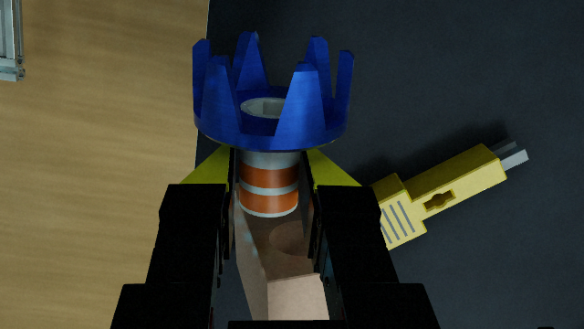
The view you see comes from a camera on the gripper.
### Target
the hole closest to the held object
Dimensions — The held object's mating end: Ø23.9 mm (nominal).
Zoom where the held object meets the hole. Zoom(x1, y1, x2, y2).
zoom(100, 0, 400, 300)
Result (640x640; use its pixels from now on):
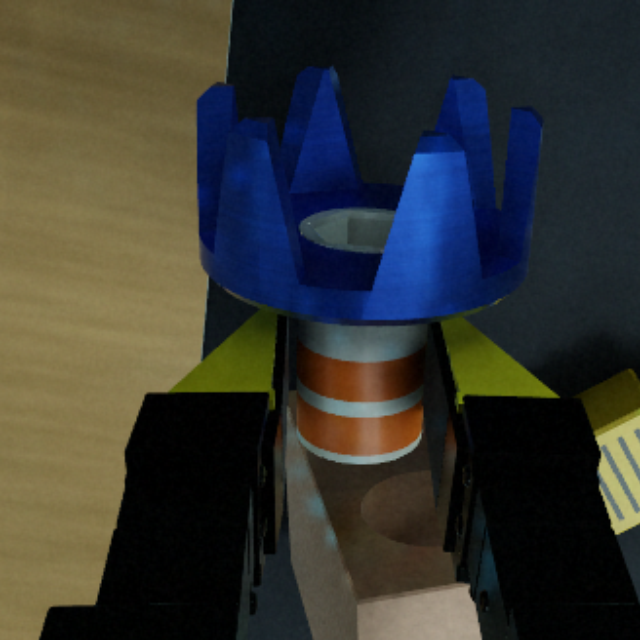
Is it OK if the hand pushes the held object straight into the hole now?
Not yet. Tilt the held object's tail end 3.1° left, pivoting on its leading end. Shift the held object 13.9 mm right and 1.8 mm away from the camera. Then slide it straight in.
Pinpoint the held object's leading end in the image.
[359, 432]
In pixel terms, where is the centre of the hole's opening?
[430, 506]
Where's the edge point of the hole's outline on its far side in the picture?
[428, 470]
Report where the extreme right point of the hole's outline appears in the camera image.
[500, 505]
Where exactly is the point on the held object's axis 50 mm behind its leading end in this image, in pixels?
[367, 180]
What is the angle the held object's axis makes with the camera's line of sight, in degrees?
60.3°
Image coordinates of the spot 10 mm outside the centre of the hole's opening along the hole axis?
[431, 463]
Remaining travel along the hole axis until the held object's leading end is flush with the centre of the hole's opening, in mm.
18.0 mm
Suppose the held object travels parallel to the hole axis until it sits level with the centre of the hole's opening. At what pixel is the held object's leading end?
[361, 512]
